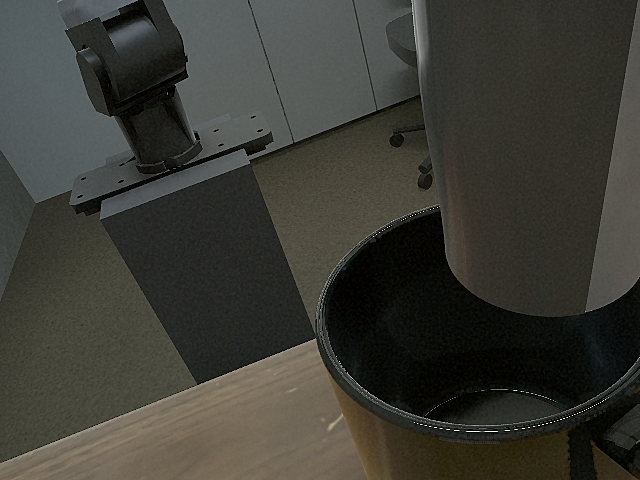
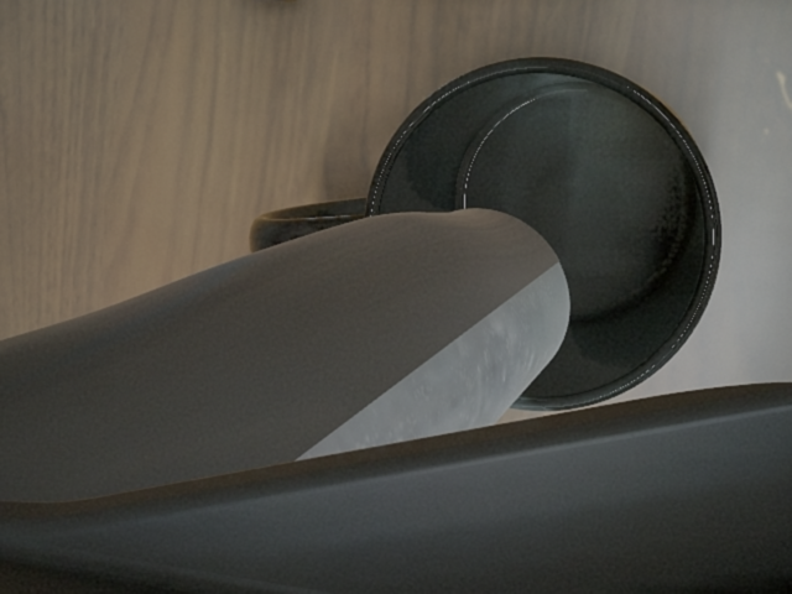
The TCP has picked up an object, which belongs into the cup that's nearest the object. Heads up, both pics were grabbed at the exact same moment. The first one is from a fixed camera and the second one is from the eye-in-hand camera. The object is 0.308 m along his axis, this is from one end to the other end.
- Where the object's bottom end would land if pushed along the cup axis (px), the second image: (490, 289)
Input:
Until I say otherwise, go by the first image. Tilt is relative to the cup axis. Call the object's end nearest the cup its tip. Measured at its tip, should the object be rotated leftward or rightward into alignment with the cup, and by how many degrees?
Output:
Rightward, 5°
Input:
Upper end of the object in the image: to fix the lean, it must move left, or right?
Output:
left
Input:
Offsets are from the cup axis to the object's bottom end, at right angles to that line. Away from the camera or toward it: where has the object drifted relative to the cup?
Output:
Toward it
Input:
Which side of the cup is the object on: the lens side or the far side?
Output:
the lens side
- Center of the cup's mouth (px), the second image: (531, 241)
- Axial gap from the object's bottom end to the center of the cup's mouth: 0.0132 m
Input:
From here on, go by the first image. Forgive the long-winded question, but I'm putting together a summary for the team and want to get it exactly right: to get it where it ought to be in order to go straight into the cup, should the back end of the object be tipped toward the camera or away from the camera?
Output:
Away
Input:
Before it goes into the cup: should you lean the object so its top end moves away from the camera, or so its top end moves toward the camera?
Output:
away
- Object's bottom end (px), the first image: (539, 248)
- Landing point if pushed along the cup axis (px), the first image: (541, 287)
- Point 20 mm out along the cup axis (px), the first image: (467, 231)
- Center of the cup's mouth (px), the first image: (475, 289)
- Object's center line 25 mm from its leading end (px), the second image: (444, 323)
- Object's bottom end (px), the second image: (479, 299)
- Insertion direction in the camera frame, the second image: [0.29, -0.20, 0.94]
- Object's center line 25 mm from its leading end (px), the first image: (545, 166)
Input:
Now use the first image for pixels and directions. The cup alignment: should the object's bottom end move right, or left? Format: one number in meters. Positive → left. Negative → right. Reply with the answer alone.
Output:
0.0166
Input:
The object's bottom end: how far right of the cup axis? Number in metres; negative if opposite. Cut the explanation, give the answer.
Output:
0.0166
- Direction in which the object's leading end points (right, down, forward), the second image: [0.40, -0.21, 0.89]
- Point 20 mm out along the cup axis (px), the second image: (518, 254)
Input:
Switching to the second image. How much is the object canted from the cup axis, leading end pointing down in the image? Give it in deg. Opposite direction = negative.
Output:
-1
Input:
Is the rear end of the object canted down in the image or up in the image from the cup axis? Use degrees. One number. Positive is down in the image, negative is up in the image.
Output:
1
